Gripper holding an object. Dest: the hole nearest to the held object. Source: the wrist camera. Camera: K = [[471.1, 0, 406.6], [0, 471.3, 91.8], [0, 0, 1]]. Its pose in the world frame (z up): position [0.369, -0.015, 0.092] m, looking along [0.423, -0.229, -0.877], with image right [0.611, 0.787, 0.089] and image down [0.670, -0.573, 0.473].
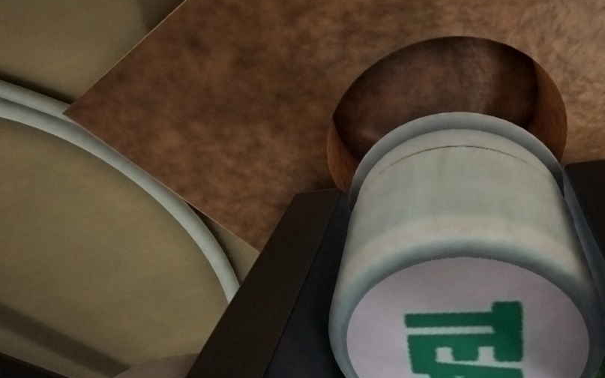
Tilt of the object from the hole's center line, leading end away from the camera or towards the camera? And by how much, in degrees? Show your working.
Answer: If it were straight, the object would be seen about 44° from end-on
It's seen about 37° from end-on
Its tail end leans 44 - 37 = 7° towards the camera, so its leading end points away from the camera
=> 7° away
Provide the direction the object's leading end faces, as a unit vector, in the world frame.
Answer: [0.16, 0.07, -0.98]
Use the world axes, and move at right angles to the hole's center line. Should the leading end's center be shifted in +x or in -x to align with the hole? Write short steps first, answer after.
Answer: Move right ≈ 1.2 mm, along [0.39, 0.92, 0.00]
Move away from the camera ≈ -5.6 mm, along [0.92, -0.39, 0.00]
x: 1.2 × 0.39 + -5.6 × 0.92 = -4.7 mm
=> -x
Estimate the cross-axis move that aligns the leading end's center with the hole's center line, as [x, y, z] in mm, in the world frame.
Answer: [-4.7, 3.3, 0.0]
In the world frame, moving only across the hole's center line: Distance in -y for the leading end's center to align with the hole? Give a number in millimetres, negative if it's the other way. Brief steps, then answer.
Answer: Move right ≈ 1.2 mm, along [0.39, 0.92, 0.00]
Move away from the camera ≈ -5.6 mm, along [0.92, -0.39, 0.00]
y: 1.2 × 0.92 + -5.6 × -0.39 = 3.3 mm
=> -3.3
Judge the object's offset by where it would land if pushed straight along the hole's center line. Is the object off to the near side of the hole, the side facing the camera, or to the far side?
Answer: far
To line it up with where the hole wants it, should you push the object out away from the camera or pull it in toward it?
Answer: Pull in
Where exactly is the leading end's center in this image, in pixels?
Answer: (457, 209)
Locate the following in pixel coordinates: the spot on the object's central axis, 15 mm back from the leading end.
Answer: (462, 286)
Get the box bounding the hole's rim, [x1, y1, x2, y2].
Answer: [326, 36, 567, 238]
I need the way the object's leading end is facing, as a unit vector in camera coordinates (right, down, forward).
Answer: [0.06, -0.40, 0.92]
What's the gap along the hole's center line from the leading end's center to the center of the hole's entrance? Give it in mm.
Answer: 7.5 mm
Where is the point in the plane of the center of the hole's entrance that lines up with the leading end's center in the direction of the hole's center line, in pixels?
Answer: (449, 177)
